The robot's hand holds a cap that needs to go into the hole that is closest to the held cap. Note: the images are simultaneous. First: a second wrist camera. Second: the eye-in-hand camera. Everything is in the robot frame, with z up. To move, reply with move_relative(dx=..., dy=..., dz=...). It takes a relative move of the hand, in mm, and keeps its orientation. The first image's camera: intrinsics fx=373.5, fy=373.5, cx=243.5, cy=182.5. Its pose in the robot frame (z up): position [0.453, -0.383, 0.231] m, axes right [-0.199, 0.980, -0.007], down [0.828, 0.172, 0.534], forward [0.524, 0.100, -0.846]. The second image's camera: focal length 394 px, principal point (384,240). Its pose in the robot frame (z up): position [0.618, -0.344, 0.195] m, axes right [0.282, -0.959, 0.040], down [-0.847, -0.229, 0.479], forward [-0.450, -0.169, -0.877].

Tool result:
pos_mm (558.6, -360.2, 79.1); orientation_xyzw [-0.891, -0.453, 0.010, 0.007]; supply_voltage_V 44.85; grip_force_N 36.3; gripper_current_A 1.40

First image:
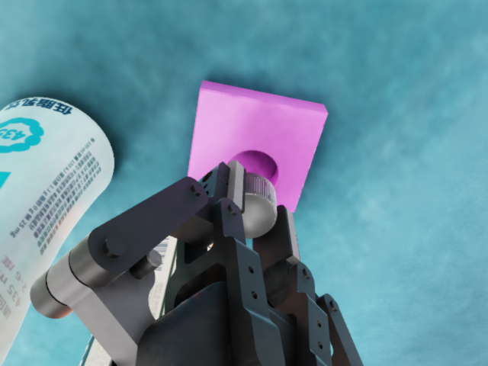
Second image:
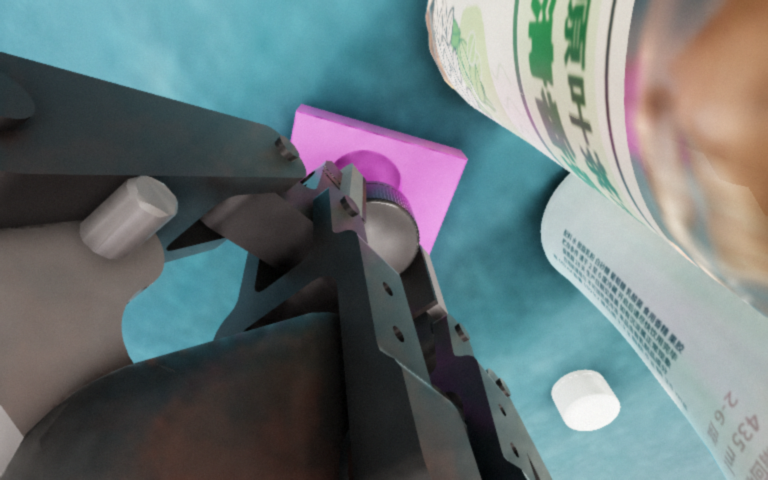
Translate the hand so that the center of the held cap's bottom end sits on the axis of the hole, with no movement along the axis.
move_relative(dx=1.7, dy=3.1, dz=0.0)

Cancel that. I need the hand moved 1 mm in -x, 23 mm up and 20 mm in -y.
move_relative(dx=-1.0, dy=-20.0, dz=23.0)
